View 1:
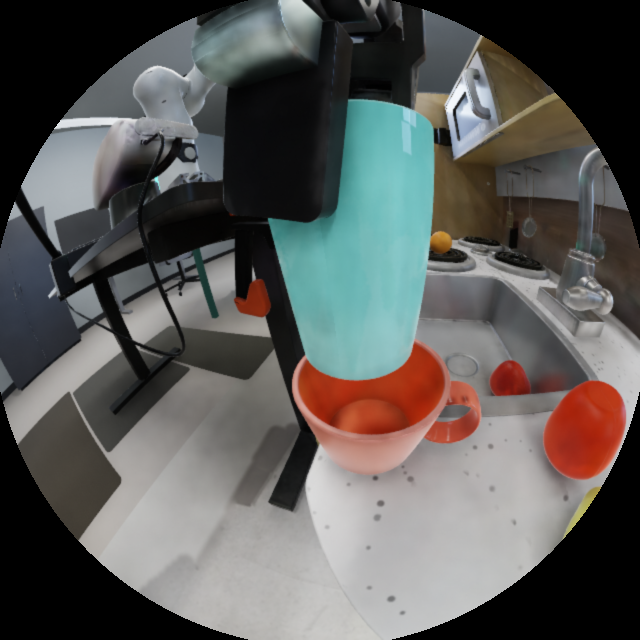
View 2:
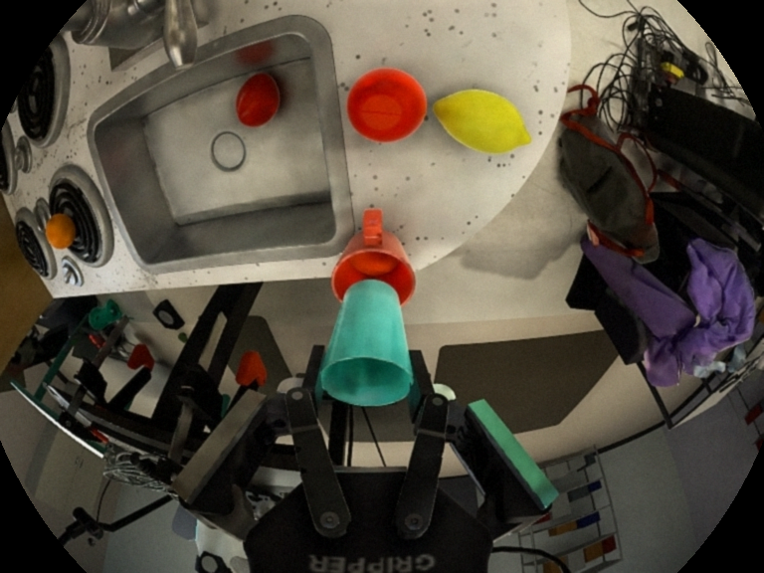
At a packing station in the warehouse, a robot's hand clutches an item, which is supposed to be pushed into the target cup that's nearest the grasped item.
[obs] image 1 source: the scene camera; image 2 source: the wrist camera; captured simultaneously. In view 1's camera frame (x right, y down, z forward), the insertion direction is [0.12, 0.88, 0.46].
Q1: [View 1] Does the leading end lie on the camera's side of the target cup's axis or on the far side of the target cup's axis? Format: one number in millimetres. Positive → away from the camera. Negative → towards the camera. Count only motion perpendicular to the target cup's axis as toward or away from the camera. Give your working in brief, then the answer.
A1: View 1: leading end at (358, 345), target cup at (371, 371)
View 2: leading end at (371, 300), target cup at (373, 285)
Let g be the gap along the axis, d the offset away from view 1's camera, and s the offset to the right in view 1
s ≈ -4.6 mm
In view 1 it looks 8.8 mm out along the axis: 0.75 g + 0.66 d + 0.02 s = 8.8
In view 2 it looks -0.6 mm across the axis (right is positive): -0.96 d - 0.27 s = -0.6
Solving: g = 10.2 mm, d = 1.9 mm
So: 1.9
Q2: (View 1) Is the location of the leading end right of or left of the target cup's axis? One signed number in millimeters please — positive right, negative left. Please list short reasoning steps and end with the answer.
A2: Leading end at (358, 345), target cup at (371, 371)
Gap along the axis ≈ 10.2 mm
Pushed straight in, it lands at (359, 367)
Its miss has a component of 12.4 px left
Scale that way ≈ 2.71 px/mm
Offset = 12.4 / 2.71 = 4.6 mm
So: -4.6
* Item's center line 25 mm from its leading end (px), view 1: (355, 275)
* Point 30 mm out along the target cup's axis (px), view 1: (371, 293)
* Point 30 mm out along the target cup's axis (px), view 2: (371, 316)
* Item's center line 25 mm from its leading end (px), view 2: (369, 327)
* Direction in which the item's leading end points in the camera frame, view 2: [0.01, -0.63, 0.78]
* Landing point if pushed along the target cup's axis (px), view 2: (371, 290)
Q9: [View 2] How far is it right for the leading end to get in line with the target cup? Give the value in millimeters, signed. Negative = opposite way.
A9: 0.6
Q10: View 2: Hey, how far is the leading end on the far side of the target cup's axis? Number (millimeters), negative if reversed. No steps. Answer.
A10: 4.9
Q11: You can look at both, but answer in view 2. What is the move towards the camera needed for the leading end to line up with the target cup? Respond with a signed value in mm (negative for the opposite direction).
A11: 4.9
